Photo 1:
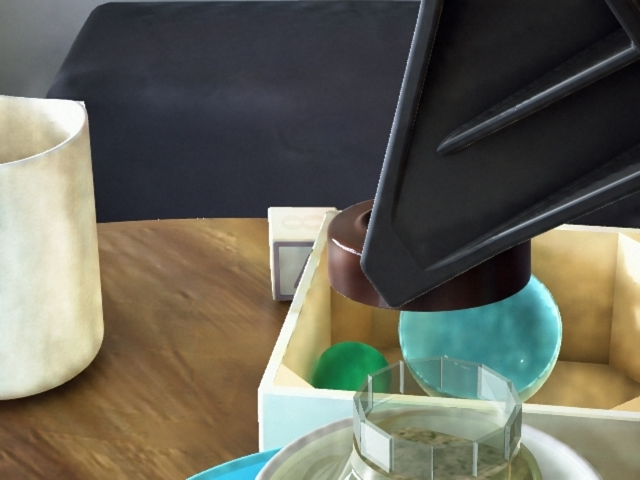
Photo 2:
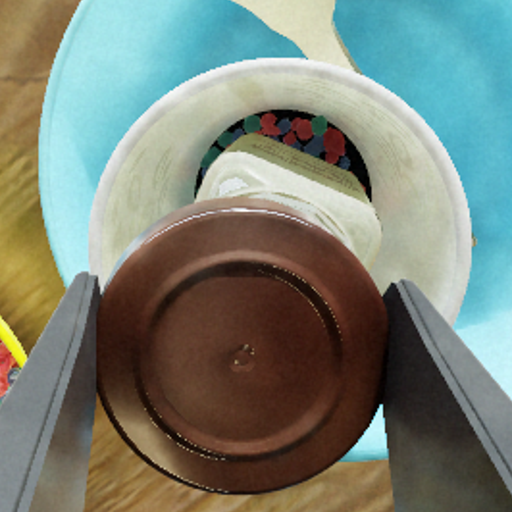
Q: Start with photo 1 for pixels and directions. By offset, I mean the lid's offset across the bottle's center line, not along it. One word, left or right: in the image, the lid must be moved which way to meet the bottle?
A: right

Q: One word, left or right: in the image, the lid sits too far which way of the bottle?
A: left

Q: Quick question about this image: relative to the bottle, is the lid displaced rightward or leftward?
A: It's displaced leftward.

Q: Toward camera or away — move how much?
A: 3 mm away from the camera.

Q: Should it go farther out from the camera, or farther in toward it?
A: Farther out from the camera, 3 mm.

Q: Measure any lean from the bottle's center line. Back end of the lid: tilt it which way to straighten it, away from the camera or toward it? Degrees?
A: Toward the camera, 8.1°
